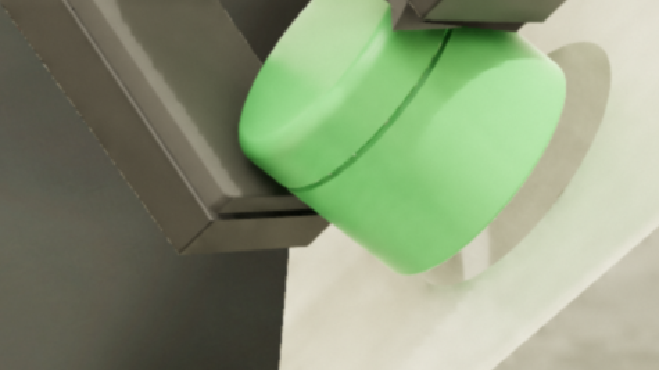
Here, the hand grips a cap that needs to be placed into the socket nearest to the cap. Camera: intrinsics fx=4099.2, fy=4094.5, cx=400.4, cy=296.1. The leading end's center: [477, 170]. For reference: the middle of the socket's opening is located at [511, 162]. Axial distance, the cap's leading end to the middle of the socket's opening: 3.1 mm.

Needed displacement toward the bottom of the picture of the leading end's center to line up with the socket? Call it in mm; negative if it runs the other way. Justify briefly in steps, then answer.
Leading end at [477, 170], socket at [511, 162]
Gap along the axis ≈ 3.1 mm
Pushed straight in, it lands at [496, 184]
Its miss has a component of 26.2 px toward the bottom of the picture
Scale that way ≈ 8.24 px/mm
Offset = 26.2 / 8.24 = 3.2 mm
So: -3.2
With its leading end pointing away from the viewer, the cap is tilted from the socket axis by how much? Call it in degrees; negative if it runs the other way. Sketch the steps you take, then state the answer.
Leading end at [477, 170]
20 mm back along its center line: [354, 71]
If it were straight, that would be at [352, 78]
The difference has a component of 2.4 px away from the viewer
At about 2.91 px/mm, that's 2.4 / 2.91 = 0.8 mm
Its tail end leans asin(0.8 / 20) = 2° that way, so its leading end points toward the viewer
So: -2
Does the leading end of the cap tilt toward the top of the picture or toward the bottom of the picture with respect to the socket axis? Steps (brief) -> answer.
Leading end at [477, 170]
20 mm back along its center line: [354, 71]
If it were straight, that would be at [352, 78]
The difference has a component of 7.0 px toward the top of the picture
At about 8.38 px/mm, that's 7.0 / 8.38 = 0.8 mm
Its tail end leans asin(0.8 / 20) = 2° that way, so its leading end points toward the bottom of the picture
So: Down
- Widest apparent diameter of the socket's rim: 291 px
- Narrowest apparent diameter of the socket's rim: 113 px
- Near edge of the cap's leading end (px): [514, 197]
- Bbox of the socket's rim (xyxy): [415, 41, 611, 285]
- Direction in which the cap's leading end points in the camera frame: [0.74, 0.58, 0.35]
